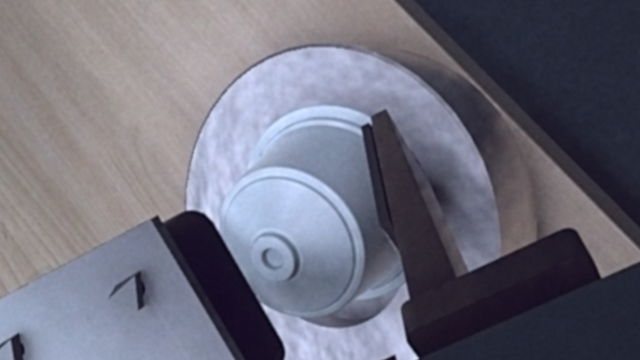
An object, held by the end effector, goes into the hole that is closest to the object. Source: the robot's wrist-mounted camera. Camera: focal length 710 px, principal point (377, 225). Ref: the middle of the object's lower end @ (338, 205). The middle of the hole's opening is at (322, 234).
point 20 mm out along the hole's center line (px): (283, 247)
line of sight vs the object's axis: 32°
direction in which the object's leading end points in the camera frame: [0.36, -0.36, 0.86]
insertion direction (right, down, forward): [0.48, -0.18, 0.86]
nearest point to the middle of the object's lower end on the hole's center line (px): (282, 247)
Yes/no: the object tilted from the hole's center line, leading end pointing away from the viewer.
yes
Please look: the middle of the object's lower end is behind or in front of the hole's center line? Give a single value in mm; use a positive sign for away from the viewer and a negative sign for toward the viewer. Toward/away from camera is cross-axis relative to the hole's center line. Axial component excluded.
-22.3
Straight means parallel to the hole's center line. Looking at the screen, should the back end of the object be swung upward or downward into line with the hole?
upward
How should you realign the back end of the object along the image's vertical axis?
Tilt it up
